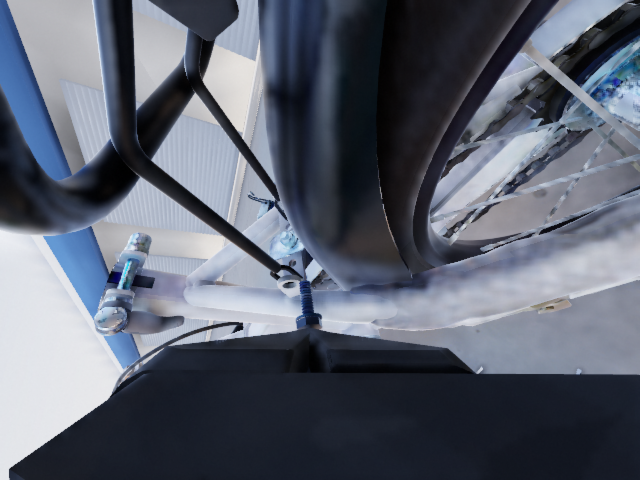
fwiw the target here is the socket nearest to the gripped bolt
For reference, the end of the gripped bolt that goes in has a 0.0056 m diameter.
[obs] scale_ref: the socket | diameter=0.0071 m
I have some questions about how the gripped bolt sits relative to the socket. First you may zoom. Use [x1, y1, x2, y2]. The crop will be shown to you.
[250, 240, 360, 350]
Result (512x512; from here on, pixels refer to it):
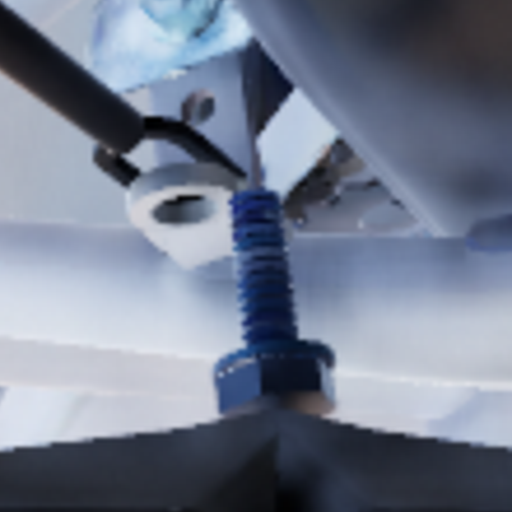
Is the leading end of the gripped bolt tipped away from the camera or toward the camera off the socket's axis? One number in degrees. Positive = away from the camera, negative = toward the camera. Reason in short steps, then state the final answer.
Leading end at [254, 201]
20 mm back along its center line: [276, 393]
If it were straight, that would be at [276, 394]
The difference has a component of 0.3 px toward the camera
At about 3.39 px/mm, that's 0.3 / 3.39 = 0.1 mm
Its rear end leans asin(0.1 / 20) = 0° that way
So: 0
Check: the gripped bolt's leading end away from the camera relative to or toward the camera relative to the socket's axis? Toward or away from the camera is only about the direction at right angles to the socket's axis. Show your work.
Leading end at [254, 201], socket at [185, 210]
Gap along the axis ≈ 2.3 mm
Pushed straight in, it lands at [252, 181]
Its miss has a component of 21.9 px toward the camera
Scale that way ≈ 4.32 px/mm
Offset = 21.9 / 4.32 = 5.1 mm
So: toward
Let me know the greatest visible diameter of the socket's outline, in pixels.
67 px
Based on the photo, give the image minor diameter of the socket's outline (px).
30 px
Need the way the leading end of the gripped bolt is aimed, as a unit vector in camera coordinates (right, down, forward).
[-0.14, -0.79, 0.60]
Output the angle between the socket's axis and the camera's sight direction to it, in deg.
63°
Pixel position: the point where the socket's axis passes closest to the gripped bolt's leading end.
[186, 230]
